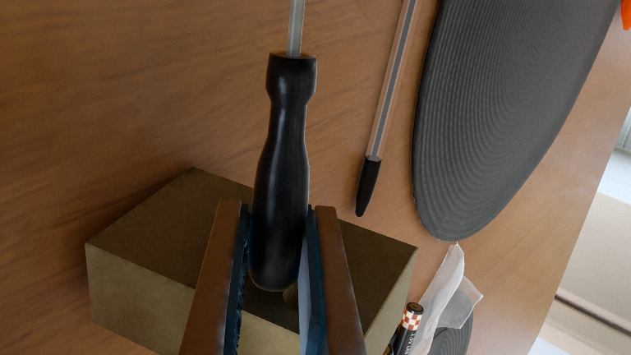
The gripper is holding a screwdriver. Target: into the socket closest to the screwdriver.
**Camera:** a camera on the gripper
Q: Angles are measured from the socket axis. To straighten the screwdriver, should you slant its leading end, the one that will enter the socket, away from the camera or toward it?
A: away
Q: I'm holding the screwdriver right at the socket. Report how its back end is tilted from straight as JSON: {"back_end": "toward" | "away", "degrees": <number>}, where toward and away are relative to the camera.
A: {"back_end": "away", "degrees": 9}
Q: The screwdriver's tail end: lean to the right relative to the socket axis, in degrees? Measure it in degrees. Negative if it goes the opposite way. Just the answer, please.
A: -1
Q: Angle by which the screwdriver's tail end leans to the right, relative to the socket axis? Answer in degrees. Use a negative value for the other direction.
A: -1
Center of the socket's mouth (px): (311, 296)
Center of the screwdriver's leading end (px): (272, 284)
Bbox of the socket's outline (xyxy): [283, 277, 338, 316]
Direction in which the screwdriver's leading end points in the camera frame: [-0.10, 0.92, 0.37]
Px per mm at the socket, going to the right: 3.5
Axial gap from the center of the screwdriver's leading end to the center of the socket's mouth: 2.8 mm
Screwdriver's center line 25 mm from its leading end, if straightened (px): (279, 212)
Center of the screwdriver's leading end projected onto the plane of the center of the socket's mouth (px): (272, 291)
